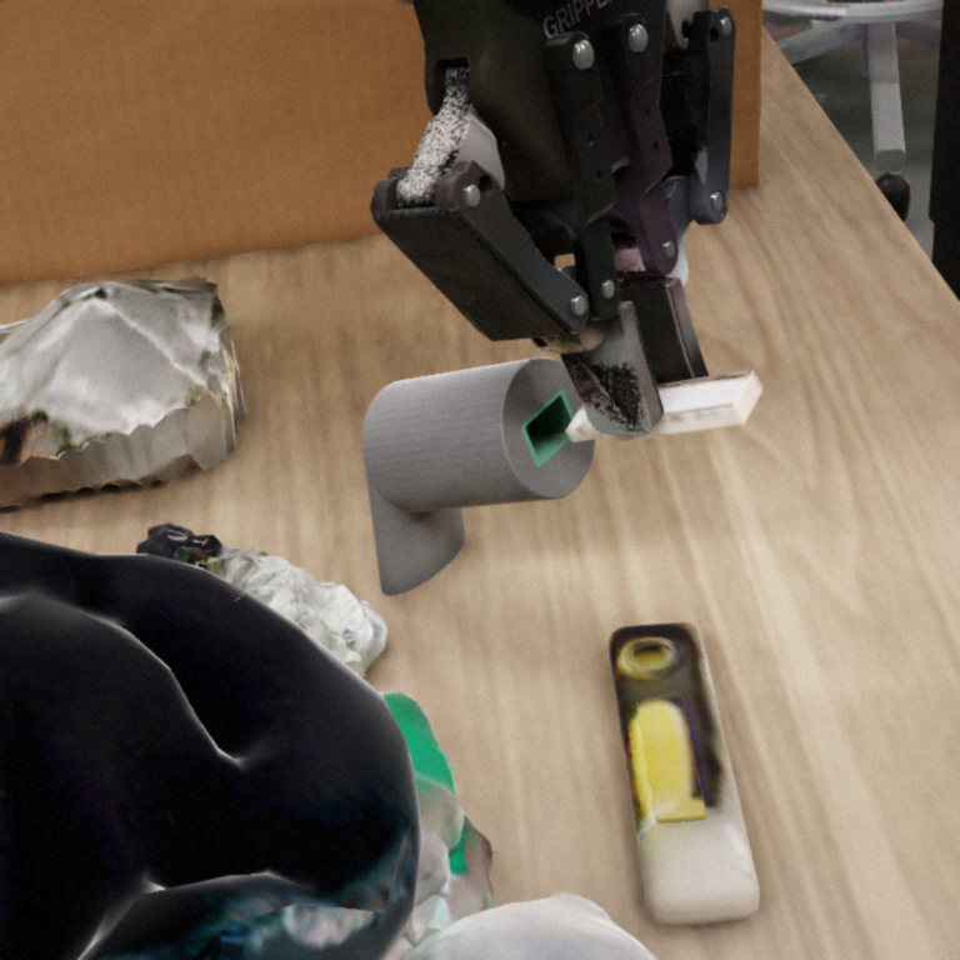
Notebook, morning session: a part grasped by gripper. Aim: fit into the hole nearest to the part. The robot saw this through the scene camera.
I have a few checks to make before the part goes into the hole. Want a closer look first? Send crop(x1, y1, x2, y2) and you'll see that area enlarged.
crop(480, 340, 750, 610)
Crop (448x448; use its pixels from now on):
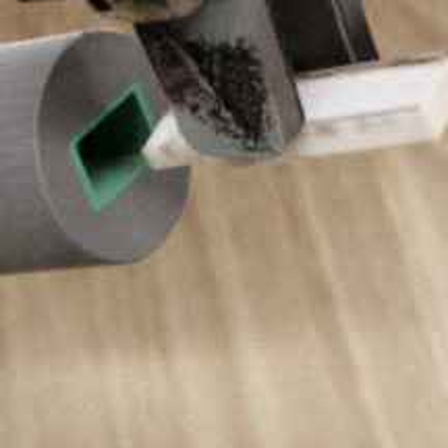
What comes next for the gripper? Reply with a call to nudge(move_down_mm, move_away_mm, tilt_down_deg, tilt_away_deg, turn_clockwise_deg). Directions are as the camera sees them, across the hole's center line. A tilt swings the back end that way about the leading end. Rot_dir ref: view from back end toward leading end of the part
nudge(0.2, -2.9, 1, 0, 15)
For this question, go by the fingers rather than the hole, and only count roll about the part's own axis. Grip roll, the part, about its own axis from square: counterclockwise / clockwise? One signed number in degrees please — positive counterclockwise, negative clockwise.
+12.3
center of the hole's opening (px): [116, 145]
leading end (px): [160, 138]
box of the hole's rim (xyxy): [73, 91, 158, 201]
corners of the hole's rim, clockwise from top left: [73, 141], [133, 91], [158, 150], [98, 201]
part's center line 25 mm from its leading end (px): [277, 121]
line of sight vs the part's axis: 50.4°
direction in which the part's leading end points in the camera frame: [-0.73, 0.09, 0.68]
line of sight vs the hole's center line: 49.2°
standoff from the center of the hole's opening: 8 mm
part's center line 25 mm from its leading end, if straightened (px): [277, 123]
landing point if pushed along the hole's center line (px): [127, 143]
